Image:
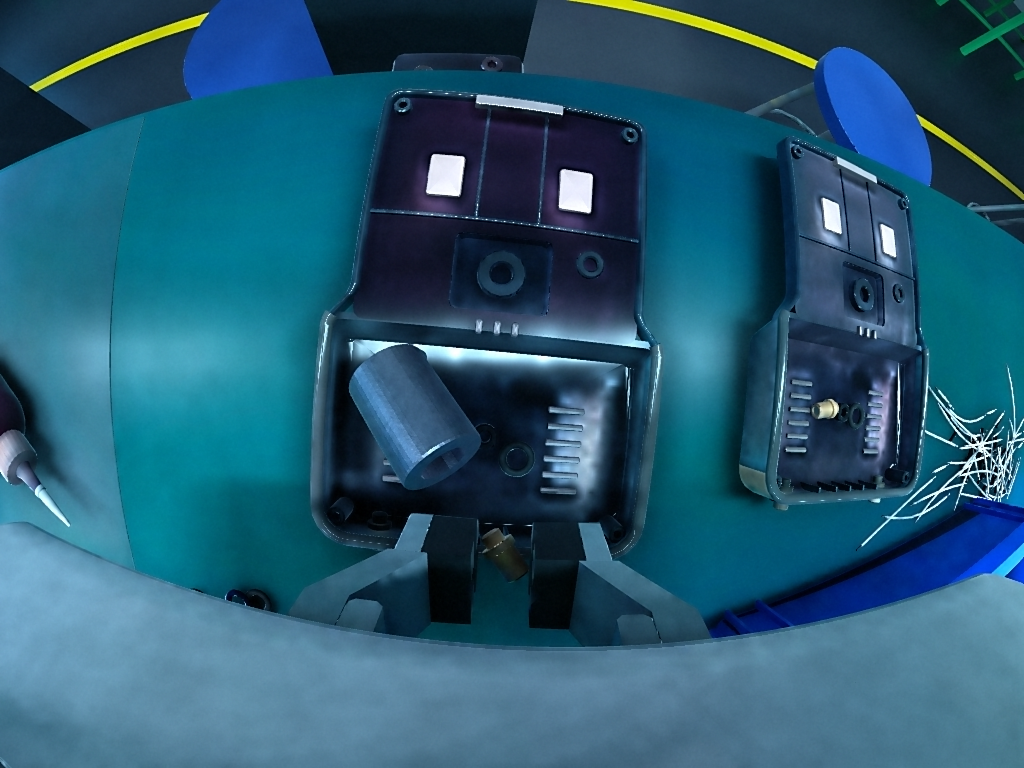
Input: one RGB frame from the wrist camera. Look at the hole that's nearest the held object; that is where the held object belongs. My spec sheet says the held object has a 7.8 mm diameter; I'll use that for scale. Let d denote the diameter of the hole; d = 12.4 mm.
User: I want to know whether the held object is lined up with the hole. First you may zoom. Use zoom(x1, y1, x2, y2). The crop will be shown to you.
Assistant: zoom(340, 370, 560, 590)
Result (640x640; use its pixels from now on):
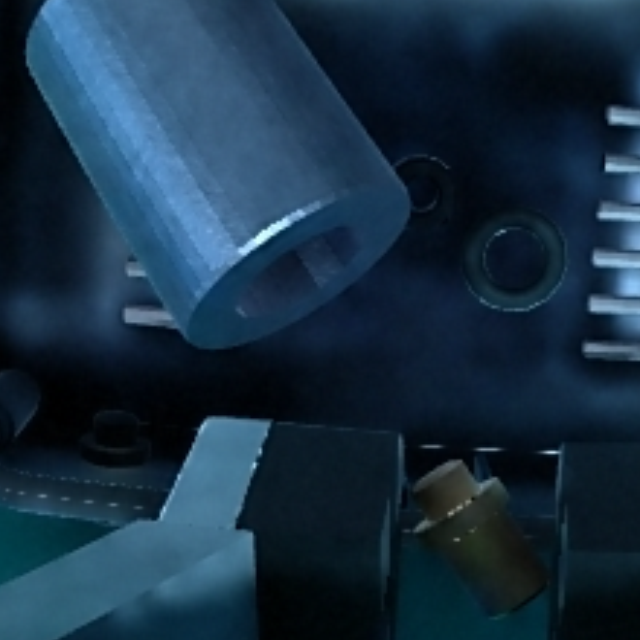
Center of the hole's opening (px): (301, 272)
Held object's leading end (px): (432, 472)
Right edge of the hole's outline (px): (364, 230)
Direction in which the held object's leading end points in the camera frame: [-0.55, -0.82, 0.15]
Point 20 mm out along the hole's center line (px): (440, 474)

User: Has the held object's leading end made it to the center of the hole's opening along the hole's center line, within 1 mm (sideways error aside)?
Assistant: No
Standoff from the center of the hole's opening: 19.8 mm
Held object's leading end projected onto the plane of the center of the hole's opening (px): (293, 269)
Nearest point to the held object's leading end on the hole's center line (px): (438, 472)

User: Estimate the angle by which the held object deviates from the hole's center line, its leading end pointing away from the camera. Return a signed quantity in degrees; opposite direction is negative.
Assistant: -13.5

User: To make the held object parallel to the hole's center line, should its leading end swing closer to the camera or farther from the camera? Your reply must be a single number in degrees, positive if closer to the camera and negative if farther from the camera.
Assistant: -13.5

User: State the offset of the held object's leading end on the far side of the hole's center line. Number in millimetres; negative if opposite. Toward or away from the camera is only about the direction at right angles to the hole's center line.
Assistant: -1.7

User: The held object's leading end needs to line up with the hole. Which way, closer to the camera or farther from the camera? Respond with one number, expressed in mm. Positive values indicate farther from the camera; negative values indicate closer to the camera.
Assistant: +1.7
